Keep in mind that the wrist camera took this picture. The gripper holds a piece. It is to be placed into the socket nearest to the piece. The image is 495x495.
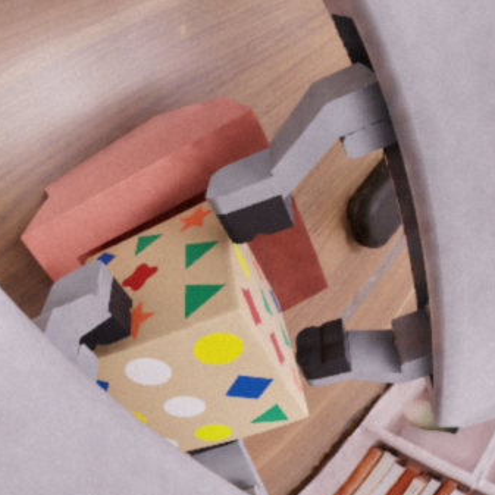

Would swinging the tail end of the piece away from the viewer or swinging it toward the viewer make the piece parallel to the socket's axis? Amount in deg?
toward, 4 deg
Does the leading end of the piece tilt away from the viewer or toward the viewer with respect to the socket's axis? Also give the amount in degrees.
toward, 4 deg
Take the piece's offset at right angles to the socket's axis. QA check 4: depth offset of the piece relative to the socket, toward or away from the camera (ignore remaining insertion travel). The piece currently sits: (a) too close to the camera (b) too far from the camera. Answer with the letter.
a
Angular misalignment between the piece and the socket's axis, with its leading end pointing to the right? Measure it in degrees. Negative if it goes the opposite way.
6
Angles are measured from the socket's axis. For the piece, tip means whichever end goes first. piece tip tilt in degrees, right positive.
6
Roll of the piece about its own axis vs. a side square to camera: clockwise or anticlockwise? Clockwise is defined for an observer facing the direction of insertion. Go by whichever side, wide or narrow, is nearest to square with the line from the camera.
anticlockwise
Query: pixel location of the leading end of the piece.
(186, 282)
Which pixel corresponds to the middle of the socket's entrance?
(176, 281)
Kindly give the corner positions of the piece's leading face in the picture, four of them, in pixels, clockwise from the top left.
(86, 257), (219, 193), (278, 300), (160, 346)
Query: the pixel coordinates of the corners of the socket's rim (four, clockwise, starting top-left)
(75, 257), (209, 187), (267, 297), (150, 351)
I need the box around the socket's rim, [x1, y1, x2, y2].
[75, 187, 267, 351]
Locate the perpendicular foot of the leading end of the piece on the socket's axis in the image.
(177, 287)
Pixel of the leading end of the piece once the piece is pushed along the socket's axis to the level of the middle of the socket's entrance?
(185, 276)
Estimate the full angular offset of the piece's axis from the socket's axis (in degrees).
7 deg
